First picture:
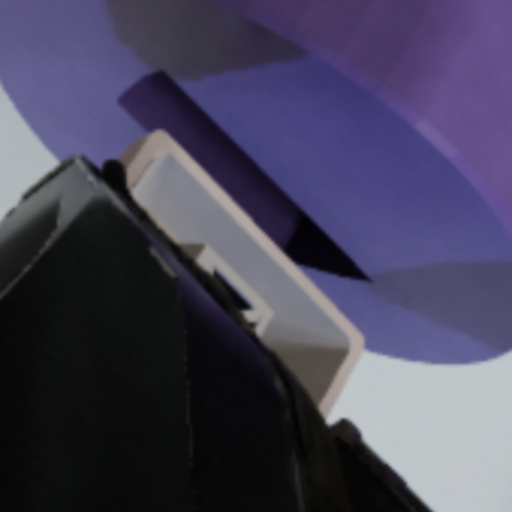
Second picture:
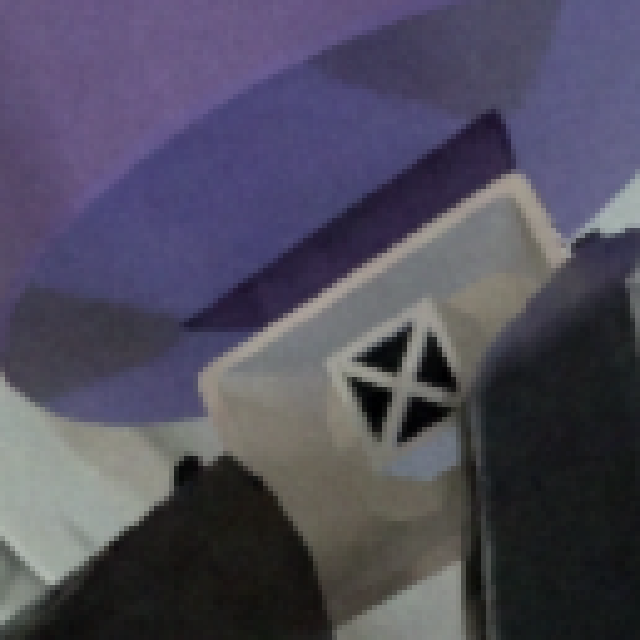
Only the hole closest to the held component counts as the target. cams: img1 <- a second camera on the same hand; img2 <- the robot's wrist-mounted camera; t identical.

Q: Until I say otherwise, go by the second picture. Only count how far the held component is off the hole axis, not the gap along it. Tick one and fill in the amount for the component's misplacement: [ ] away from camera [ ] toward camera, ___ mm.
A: Toward camera, 3 mm
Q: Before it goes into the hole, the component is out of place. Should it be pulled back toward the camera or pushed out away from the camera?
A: Pushed out
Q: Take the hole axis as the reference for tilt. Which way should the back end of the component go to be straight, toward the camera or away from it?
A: Away from the camera, by 2°.
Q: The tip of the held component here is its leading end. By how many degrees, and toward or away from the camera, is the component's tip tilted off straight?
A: 2 degrees, away from the camera.
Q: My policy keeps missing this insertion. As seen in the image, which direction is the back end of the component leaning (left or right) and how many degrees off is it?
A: Left, 2 degrees
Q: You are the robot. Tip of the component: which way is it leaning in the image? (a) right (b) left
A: a
